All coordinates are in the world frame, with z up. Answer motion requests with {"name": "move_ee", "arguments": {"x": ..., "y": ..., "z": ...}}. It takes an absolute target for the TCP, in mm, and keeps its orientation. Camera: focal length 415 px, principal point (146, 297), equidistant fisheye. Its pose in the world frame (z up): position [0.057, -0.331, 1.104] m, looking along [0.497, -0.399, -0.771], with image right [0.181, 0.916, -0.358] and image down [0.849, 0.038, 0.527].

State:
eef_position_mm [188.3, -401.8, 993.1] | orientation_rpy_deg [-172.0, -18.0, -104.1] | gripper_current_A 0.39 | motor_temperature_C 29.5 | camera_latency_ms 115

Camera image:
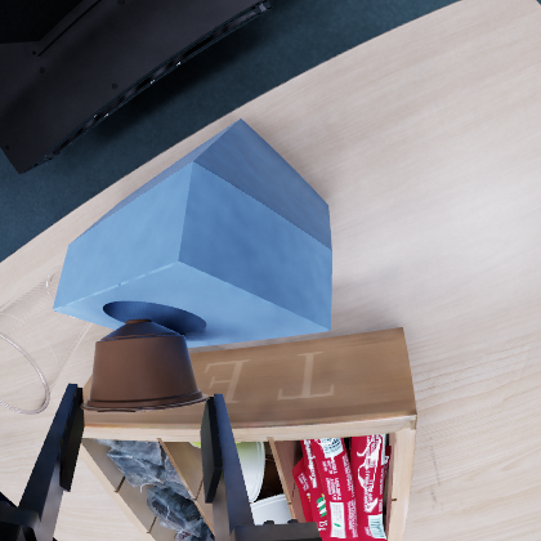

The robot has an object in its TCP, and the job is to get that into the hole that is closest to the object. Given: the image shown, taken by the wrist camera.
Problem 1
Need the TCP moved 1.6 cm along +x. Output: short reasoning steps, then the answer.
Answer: Now at [188.3, -401.8, 993.1]
Move by [16.0, 0.0, 0.0]
x: 188.3 + 16.0 = 204.3
y: -401.8 + 0.0 = -401.8
z: 993.1 + 0.0 = 993.1
=> {"name": "move_ee", "arguments": {"x": 204.3, "y": -401.8, "z": 993.1}}
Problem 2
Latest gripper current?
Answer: 0.39 A
